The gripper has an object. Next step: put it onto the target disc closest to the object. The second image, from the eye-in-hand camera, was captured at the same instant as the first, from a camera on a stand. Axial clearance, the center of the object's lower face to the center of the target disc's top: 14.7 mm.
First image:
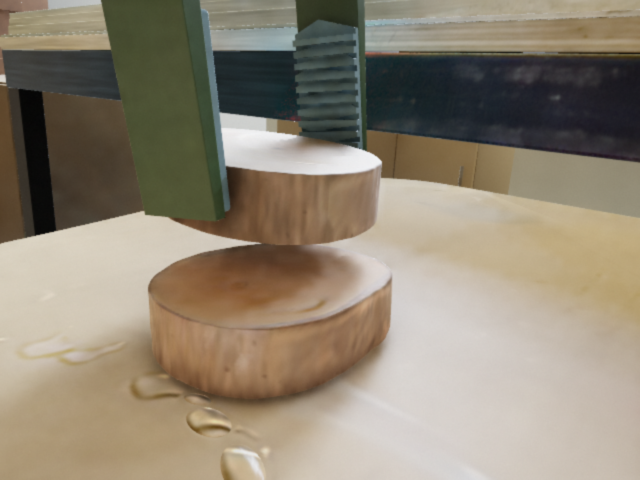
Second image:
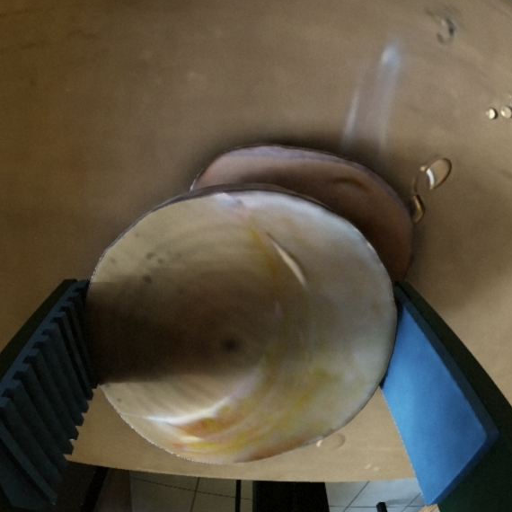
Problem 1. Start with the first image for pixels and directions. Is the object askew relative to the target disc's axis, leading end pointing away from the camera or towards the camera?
away
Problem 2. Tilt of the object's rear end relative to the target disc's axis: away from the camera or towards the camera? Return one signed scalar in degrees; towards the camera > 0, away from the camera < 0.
2
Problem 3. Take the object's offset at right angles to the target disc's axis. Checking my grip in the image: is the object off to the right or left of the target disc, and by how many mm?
Left, 5 mm
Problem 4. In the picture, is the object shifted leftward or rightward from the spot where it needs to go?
It's shifted leftward.
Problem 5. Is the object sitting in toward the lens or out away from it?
out
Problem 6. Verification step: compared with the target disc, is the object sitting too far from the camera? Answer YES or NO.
YES
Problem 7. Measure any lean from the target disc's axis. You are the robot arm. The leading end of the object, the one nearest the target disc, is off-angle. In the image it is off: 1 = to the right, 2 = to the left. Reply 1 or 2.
2
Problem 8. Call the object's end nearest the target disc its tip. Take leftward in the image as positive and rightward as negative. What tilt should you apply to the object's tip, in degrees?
-4°
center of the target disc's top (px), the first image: (278, 276)
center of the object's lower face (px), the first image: (264, 205)
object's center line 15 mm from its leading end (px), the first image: (268, 158)
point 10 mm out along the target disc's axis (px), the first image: (279, 242)
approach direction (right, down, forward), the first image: [-0.05, 0.96, 0.29]
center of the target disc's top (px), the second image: (304, 243)
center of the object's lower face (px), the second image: (240, 319)
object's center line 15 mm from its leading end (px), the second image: (238, 346)
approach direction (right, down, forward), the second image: [0.02, -0.49, 0.87]
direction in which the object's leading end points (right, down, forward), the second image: [0.03, -0.42, 0.91]
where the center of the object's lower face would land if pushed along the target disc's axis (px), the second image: (242, 296)
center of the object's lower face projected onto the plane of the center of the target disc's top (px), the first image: (263, 249)
